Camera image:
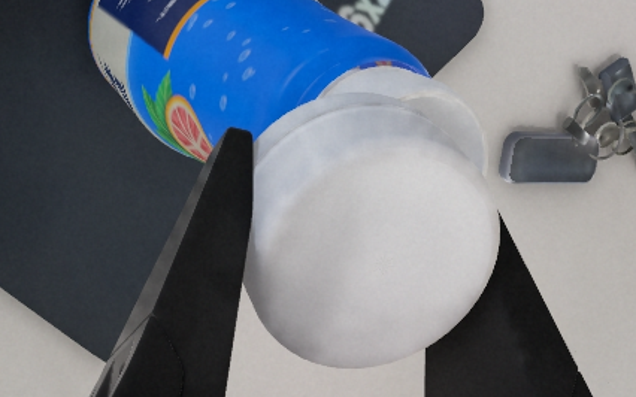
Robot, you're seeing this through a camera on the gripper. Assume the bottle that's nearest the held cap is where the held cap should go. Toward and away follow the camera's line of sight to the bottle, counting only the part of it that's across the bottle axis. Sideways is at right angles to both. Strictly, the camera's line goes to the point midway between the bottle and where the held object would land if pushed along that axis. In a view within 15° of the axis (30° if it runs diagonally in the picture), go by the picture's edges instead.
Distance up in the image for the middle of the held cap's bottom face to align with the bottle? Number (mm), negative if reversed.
+12.1
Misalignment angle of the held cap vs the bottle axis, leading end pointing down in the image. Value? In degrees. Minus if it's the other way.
-10
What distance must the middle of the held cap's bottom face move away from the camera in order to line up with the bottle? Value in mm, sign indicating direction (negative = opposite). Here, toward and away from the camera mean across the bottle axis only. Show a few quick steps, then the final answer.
Leading end at (342, 201), bottle at (418, 171)
Gap along the axis ≈ 6.9 mm
Pushed straight on, it lands at (326, 188)
Its miss has a component of 66.8 px toward the camera
Scale that way ≈ 4.49 px/mm
Offset = 66.8 / 4.49 = 14.9 mm
Answer: +14.9
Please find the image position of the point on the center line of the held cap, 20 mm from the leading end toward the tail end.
(382, 263)
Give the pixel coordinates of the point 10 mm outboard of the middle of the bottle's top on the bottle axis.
(447, 188)
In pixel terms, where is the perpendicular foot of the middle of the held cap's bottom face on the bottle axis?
(438, 182)
